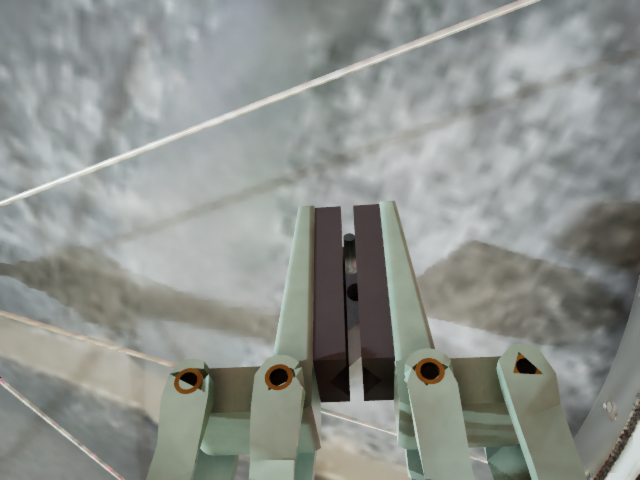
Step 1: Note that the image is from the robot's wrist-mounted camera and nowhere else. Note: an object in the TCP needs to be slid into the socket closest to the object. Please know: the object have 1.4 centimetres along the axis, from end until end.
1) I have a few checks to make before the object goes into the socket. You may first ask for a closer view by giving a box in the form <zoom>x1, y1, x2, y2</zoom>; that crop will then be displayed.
<zoom>300, 200, 420, 320</zoom>
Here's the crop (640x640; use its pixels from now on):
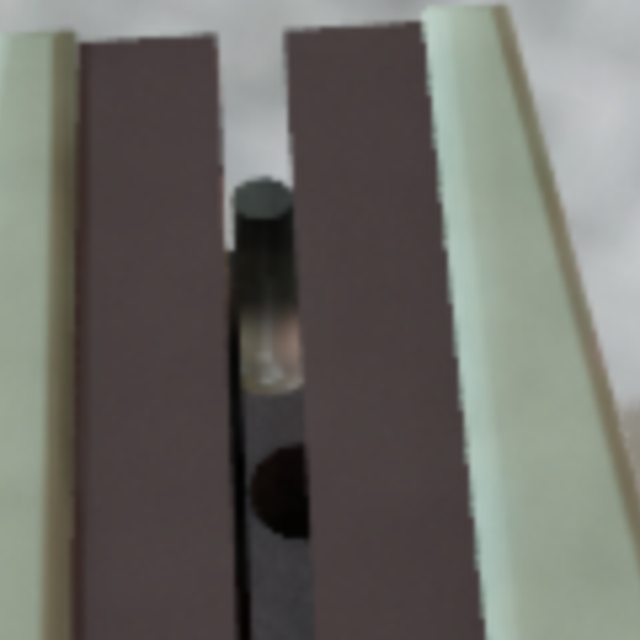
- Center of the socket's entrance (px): (304,491)
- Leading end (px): (271,367)
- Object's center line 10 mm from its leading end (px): (264,244)
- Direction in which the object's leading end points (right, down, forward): [0.08, 0.74, 0.67]
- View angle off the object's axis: 45 degrees
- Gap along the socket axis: 11 mm
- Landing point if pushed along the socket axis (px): (275,460)

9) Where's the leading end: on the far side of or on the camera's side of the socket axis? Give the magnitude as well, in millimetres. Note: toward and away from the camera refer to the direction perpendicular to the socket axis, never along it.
Far side, 2 mm

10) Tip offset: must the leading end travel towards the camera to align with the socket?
Yes

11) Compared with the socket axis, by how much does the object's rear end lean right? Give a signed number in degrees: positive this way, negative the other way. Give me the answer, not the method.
0

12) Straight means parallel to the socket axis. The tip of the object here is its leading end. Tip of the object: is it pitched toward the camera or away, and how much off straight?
Toward, 12°

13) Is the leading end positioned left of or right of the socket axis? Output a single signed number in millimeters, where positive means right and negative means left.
-2

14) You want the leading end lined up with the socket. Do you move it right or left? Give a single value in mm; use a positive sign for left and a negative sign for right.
-2
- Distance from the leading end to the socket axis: 3 mm
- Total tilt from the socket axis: 12 degrees
